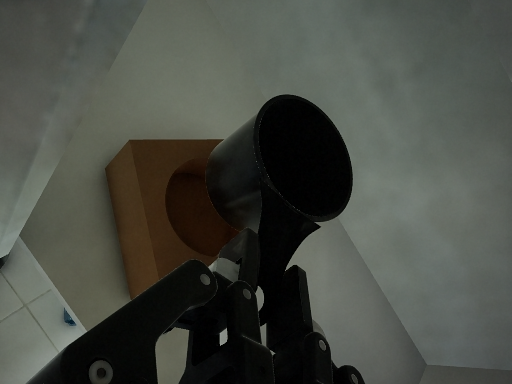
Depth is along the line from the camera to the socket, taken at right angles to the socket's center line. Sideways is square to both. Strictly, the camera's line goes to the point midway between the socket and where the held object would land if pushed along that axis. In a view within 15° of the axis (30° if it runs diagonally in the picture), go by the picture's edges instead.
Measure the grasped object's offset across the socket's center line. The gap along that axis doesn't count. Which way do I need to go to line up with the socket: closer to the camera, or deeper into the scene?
Closer to the camera.

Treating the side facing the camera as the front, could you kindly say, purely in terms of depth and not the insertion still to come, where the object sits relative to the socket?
Behind it
